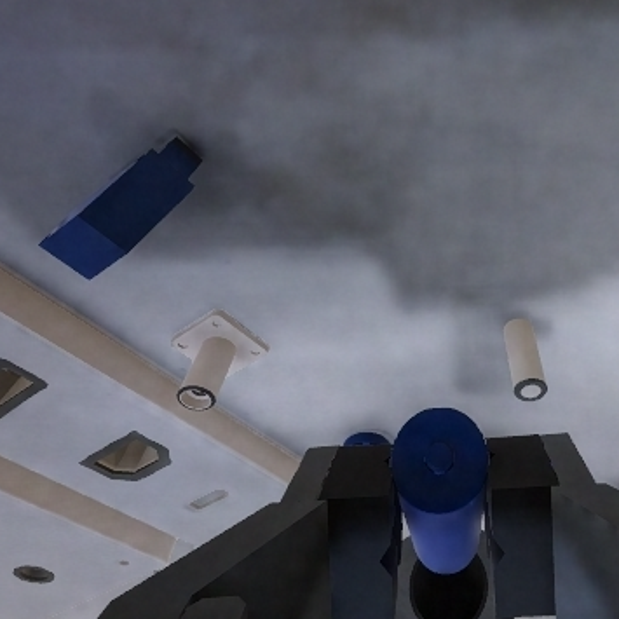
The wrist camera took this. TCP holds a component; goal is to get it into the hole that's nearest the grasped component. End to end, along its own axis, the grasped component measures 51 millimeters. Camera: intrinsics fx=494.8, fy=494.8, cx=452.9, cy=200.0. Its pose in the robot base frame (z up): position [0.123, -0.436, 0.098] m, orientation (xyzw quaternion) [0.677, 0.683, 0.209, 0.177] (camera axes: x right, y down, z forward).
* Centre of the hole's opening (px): [448, 584]
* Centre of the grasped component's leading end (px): [446, 532]
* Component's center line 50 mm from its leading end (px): [440, 455]
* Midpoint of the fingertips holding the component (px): [441, 477]
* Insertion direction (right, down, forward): [0.03, 0.85, 0.53]
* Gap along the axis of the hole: 14.8 mm
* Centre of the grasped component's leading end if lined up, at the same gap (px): [445, 553]
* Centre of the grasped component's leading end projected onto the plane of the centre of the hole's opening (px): [448, 563]
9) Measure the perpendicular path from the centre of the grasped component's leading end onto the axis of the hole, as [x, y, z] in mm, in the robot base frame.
[0.0, -0.2, 4.0]
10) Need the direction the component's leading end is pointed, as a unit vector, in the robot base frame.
[0.97, 0.04, -0.23]
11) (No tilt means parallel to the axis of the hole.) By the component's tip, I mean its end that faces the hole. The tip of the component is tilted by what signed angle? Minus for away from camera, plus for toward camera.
-14°
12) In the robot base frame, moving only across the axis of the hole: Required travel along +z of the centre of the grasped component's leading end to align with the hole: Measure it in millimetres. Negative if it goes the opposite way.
+4.0
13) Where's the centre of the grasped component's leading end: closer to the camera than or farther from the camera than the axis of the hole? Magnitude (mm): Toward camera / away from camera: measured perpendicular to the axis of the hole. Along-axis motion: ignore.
Farther, 4.0 mm
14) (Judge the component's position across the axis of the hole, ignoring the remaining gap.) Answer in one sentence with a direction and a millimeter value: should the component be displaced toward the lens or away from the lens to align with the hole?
It should be displaced 4.0 mm toward the lens.
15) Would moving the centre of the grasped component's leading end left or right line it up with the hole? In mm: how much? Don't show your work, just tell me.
Left, 0.5 mm
